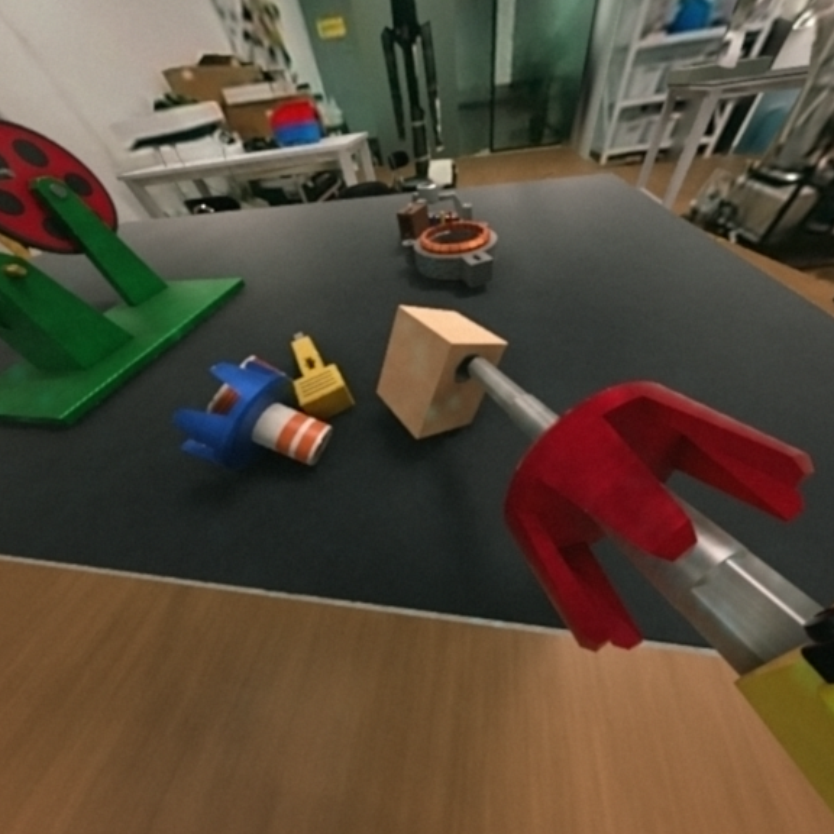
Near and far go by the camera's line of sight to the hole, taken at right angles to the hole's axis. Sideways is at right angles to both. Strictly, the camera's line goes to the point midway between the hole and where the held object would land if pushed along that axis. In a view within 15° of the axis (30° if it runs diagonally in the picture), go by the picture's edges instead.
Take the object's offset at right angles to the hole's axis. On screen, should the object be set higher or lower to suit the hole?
lower
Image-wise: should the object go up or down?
Down
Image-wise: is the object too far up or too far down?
Too far up
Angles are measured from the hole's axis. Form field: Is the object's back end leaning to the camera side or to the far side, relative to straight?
The back end leans 20.1° to the camera side.
